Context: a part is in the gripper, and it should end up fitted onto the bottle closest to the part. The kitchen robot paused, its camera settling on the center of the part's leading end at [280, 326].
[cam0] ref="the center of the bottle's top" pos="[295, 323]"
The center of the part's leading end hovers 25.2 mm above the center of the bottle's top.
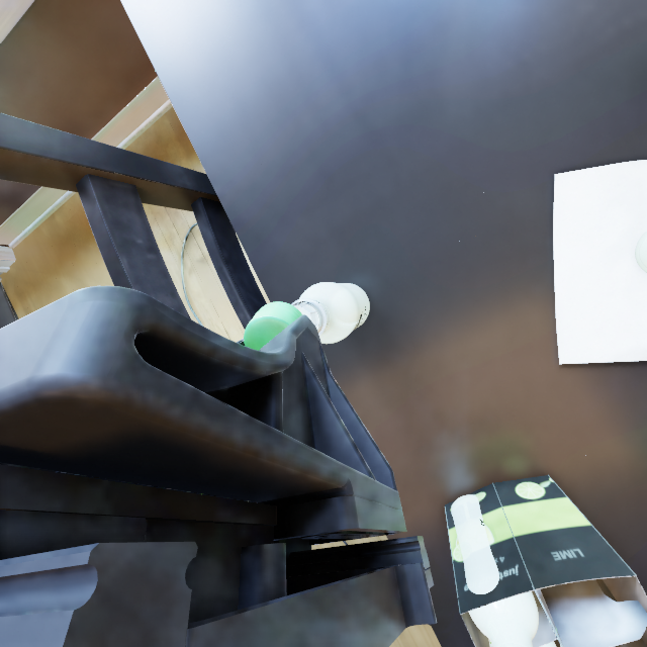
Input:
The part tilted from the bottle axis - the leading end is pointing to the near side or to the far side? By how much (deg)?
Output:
far side, 2°
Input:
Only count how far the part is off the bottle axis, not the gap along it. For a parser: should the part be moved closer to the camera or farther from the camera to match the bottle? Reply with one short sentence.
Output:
It should be moved farther from the camera.
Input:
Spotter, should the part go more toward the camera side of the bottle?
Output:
No
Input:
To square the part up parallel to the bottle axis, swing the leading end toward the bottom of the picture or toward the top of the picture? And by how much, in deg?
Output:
down, 18°
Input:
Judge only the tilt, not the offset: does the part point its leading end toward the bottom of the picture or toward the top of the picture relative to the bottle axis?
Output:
up
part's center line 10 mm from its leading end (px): [275, 336]
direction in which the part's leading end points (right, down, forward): [0.13, -0.40, 0.91]
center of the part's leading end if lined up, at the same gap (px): [277, 329]
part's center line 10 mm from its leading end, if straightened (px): [271, 329]
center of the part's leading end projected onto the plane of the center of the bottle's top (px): [298, 321]
